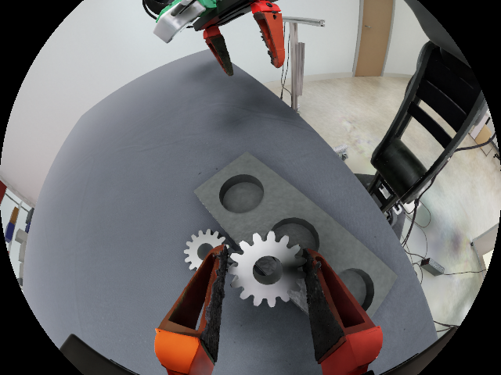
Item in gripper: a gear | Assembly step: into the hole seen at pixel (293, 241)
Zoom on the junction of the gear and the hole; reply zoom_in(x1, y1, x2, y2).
zoom_in(190, 160, 390, 360)
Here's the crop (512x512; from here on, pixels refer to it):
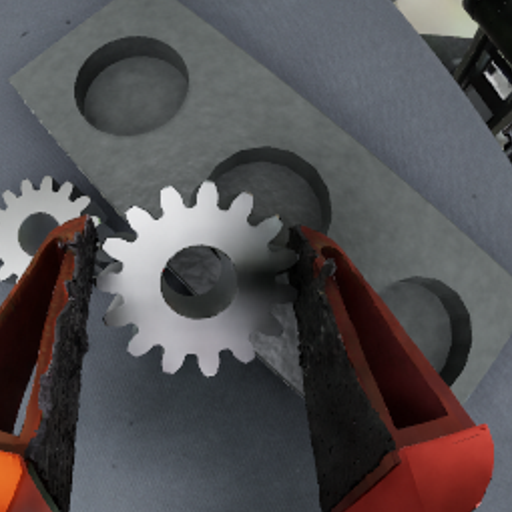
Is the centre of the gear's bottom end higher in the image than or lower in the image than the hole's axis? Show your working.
Bottom at x=191, y=267, hole at x=265, y=209
Gap along the axis ≈ 27.4 mm
Pushed straight in, it lands at x=195, y=277
Its miss has a component of 64.4 px down in the image
Scale that way ≈ 2.99 px/mm
Offset = 64.4 / 2.99 = 21.5 mm
Answer: Lower
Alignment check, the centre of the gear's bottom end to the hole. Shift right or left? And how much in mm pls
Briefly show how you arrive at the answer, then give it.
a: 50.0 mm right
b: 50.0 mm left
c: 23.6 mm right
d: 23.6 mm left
Bottom at x=191, y=267, hole at x=265, y=209
Gap along the axis ≈ 27.4 mm
Pushed straight in, it lands at x=195, y=277
Its miss has a component of 73.7 px left
Scale that way ≈ 3.12 px/mm
Offset = 73.7 / 3.12 = 23.6 mm
Answer: c
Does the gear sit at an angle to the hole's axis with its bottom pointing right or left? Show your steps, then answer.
Bottom at x=191, y=267
20 mm back along its center line: x=197, y=279
If it were straight, that would be at x=187, y=256
The difference has a component of 9.7 px right
At about 4.7 px/mm, that's 9.7 / 4.7 = 2.1 mm
Its top leans asin(2.1 / 20) = 6° that way, so its bottom points left
Answer: Left
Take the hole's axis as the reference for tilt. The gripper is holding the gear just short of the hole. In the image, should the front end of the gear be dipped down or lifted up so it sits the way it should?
down
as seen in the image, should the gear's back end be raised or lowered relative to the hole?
it should be raised.
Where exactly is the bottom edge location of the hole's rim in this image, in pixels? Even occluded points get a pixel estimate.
x=270, y=276
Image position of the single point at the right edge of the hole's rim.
x=331, y=202
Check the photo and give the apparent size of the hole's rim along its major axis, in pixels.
135
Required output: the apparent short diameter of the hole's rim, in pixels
128
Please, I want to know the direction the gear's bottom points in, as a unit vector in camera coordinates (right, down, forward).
[0.02, 0.32, 0.95]
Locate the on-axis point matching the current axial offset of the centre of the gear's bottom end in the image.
x=276, y=184
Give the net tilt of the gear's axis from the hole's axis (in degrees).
16
